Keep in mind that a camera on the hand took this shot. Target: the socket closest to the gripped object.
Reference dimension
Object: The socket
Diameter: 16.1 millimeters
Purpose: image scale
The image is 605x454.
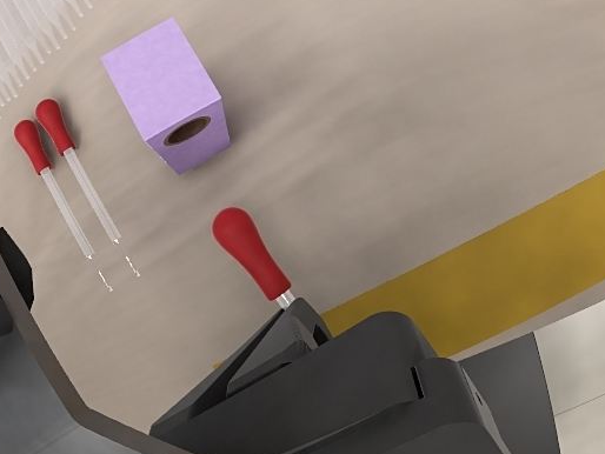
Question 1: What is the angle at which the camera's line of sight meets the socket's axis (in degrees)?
72 deg
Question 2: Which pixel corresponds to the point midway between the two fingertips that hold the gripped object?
(301,314)
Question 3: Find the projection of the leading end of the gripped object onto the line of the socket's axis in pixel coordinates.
(228,204)
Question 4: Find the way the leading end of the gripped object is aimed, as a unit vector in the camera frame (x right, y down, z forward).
[-0.59, -0.80, -0.12]
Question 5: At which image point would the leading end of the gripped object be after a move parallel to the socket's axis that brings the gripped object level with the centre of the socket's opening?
(180,139)
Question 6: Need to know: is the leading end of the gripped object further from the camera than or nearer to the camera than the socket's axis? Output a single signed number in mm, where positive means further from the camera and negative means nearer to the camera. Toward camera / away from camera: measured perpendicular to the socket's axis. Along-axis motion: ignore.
+5
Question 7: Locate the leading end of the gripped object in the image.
(220,211)
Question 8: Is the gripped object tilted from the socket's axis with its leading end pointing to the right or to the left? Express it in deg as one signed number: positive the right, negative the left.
-7
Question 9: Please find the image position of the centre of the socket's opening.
(187,131)
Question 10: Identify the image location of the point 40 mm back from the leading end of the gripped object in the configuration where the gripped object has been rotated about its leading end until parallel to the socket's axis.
(274,305)
